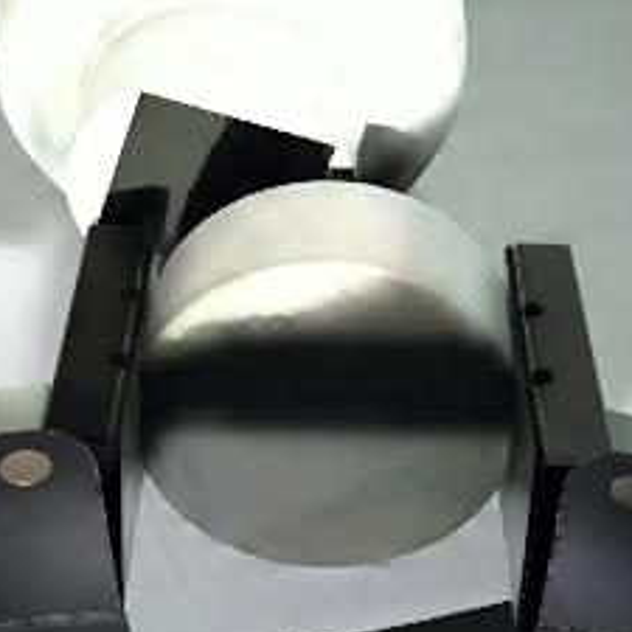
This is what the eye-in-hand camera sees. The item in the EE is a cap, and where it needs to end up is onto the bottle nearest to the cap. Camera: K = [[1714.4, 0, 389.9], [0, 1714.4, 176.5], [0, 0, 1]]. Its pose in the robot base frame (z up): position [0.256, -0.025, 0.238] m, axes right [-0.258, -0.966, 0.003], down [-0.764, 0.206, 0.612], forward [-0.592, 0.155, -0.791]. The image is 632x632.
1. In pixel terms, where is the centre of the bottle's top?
(211, 192)

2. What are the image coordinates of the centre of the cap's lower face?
(330, 336)

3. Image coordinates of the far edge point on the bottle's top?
(206, 301)

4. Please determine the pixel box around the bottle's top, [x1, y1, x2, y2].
[65, 72, 356, 299]

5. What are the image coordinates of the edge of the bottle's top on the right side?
(357, 203)

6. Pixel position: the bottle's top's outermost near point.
(217, 71)

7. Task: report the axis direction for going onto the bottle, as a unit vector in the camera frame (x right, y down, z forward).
[0.00, -0.61, 0.79]

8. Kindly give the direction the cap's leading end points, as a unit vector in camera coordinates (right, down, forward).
[-0.01, -0.52, 0.86]

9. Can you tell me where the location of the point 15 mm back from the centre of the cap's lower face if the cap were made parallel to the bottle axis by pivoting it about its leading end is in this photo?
(326, 437)

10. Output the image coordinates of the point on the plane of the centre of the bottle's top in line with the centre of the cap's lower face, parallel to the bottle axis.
(331, 292)

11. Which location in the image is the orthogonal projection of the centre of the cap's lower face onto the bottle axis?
(206, 234)

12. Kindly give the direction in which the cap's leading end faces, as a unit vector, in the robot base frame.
[-0.11, 0.03, -0.99]

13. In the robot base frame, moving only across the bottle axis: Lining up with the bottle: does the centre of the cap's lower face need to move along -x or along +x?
+x

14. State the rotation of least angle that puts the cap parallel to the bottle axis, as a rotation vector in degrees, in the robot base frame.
[-2, -6, 0]

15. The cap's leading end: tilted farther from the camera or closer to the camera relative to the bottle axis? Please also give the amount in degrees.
farther, 7°

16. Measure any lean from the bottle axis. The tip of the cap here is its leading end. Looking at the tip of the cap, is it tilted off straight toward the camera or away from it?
Away

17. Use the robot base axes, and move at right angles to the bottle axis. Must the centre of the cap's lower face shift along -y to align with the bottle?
no

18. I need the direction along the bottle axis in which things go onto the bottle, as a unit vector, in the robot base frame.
[0.00, 0.00, -1.00]

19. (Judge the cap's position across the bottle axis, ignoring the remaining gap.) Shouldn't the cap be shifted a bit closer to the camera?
Yes
